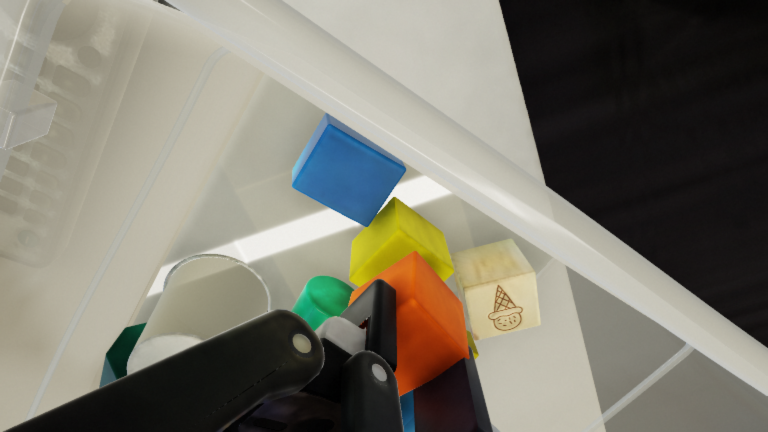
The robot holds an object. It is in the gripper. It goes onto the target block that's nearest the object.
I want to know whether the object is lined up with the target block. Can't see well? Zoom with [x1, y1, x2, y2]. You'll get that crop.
[310, 200, 500, 390]
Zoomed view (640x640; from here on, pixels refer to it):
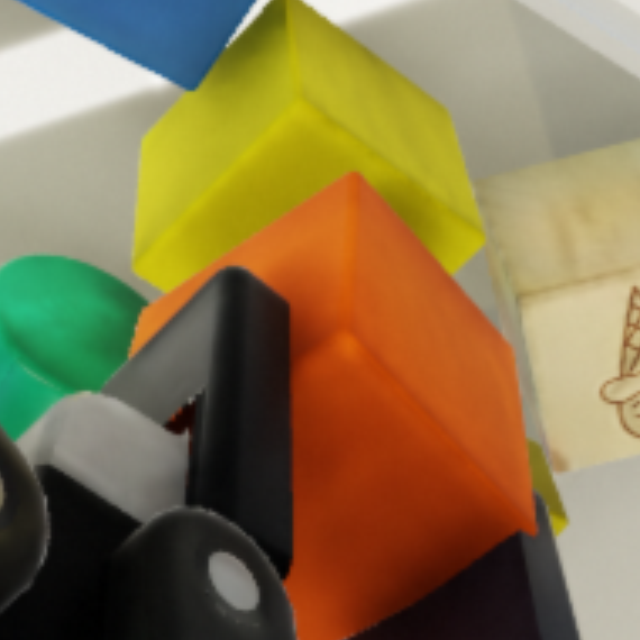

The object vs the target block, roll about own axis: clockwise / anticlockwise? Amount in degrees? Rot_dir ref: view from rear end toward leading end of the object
10° clockwise

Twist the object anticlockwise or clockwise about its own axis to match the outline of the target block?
anticlockwise

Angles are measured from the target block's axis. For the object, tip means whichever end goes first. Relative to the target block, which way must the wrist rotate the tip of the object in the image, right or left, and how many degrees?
Left, 8 degrees

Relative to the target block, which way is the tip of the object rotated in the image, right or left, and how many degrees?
Right, 8 degrees

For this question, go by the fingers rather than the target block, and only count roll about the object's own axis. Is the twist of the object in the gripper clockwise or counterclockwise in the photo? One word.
clockwise
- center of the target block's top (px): [312, 259]
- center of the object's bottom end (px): [327, 327]
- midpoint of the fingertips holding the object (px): [325, 433]
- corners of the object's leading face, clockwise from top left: [135, 308], [355, 162], [520, 346], [302, 472]
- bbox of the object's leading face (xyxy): [135, 162, 520, 472]
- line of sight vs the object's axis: 37°
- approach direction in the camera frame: [-0.06, -0.44, 0.90]
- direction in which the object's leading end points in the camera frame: [0.07, -0.44, 0.89]
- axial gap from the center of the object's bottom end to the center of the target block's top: 13.0 mm
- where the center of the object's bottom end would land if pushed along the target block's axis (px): [315, 258]
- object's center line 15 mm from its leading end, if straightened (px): [343, 421]
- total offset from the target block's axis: 0.3 mm
